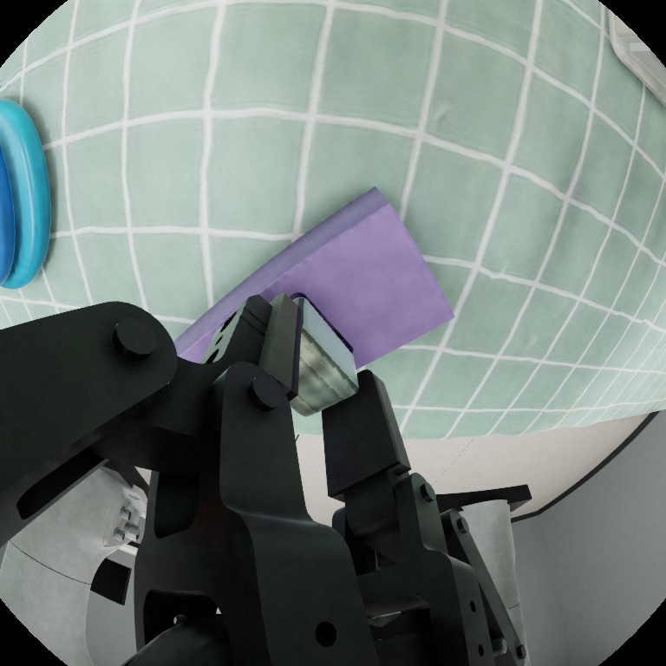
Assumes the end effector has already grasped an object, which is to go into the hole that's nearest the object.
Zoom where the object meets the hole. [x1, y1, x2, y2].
[190, 260, 410, 480]
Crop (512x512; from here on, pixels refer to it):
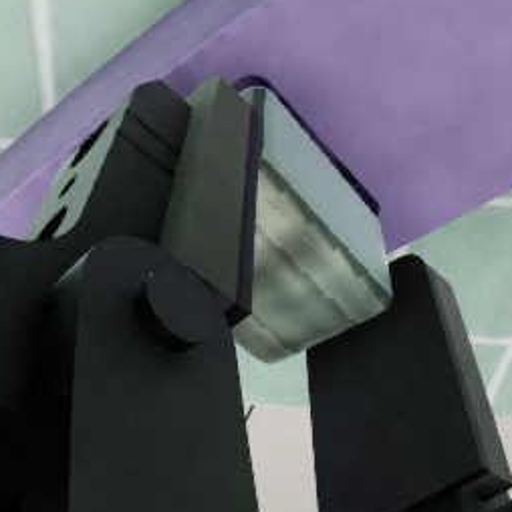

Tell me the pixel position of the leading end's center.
(264, 190)

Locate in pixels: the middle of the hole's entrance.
(263, 183)

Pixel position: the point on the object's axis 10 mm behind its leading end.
(262, 234)

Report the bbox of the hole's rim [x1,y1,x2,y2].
[135, 67, 387, 274]

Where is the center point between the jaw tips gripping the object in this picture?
(286, 257)

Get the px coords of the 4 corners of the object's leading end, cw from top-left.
(138, 157), (261, 74), (382, 220), (267, 283)

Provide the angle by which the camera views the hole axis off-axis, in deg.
39

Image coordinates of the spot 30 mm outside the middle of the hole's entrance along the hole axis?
(246, 339)

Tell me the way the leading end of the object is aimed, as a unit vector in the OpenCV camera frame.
[-0.06, -0.57, 0.82]

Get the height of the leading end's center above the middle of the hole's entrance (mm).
4

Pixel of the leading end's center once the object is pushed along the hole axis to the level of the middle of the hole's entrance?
(266, 173)

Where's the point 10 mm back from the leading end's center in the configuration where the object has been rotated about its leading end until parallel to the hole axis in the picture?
(258, 237)

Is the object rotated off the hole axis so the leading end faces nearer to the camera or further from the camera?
Further

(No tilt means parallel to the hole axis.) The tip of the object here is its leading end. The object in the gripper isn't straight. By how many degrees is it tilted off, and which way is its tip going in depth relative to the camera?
3°, tip away from the camera

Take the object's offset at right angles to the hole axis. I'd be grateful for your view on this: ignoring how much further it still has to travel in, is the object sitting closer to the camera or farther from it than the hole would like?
closer

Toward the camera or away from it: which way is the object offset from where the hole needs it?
Toward

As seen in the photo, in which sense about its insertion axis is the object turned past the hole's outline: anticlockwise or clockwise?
clockwise

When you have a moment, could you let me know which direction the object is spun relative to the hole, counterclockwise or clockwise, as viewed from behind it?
Clockwise

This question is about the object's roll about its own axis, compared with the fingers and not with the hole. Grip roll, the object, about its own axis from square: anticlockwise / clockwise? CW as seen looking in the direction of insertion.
Clockwise
